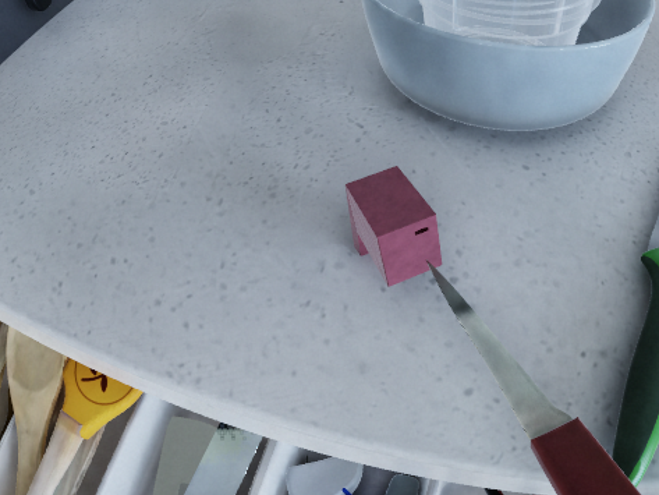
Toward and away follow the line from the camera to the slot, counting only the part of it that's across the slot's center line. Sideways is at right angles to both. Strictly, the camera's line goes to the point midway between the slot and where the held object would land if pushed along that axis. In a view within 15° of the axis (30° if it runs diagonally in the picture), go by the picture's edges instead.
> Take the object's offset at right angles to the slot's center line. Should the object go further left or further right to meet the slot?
right
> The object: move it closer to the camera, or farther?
Closer
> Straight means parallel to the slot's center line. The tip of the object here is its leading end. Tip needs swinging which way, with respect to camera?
Toward the camera.
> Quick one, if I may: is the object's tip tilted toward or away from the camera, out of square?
Away
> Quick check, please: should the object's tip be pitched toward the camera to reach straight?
Yes
